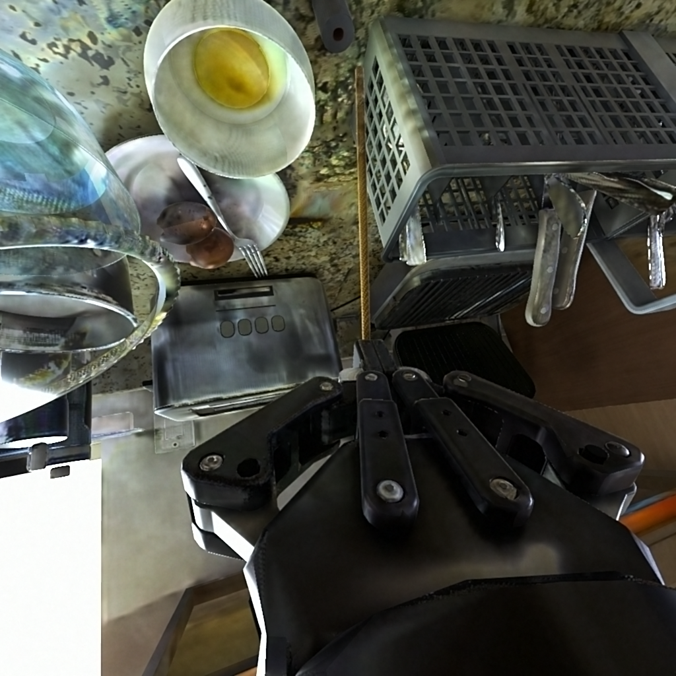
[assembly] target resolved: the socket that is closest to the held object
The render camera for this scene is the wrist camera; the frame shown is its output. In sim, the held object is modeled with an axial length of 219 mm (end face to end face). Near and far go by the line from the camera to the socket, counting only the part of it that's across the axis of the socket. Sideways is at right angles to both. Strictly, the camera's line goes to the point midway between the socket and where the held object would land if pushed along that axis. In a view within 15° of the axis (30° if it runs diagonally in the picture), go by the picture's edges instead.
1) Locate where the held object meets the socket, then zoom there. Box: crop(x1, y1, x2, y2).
crop(300, 0, 410, 110)
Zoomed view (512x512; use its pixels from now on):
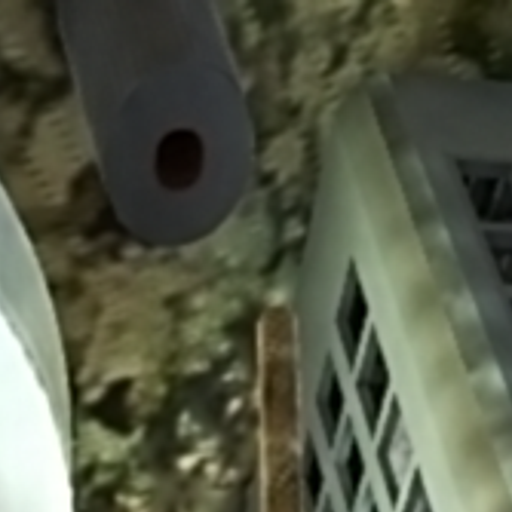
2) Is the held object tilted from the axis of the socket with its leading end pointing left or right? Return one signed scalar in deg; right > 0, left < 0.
13
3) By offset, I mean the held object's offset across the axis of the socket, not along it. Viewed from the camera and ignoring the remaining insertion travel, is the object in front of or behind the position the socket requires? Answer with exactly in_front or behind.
behind
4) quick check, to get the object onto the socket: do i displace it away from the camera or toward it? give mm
toward the camera, 10.7 mm
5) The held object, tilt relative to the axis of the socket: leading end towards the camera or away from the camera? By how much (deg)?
Towards, 3 deg
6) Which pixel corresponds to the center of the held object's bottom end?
(277,320)
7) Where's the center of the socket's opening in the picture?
(179,159)
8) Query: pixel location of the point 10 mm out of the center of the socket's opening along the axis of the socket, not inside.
(194,210)
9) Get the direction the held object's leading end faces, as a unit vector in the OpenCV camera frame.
[-0.01, -0.99, 0.16]
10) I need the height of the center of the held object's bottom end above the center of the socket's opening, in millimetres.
20.7 mm
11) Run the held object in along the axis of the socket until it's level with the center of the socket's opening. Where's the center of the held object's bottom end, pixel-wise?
(244,217)
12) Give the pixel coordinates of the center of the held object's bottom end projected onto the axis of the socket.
(211,265)
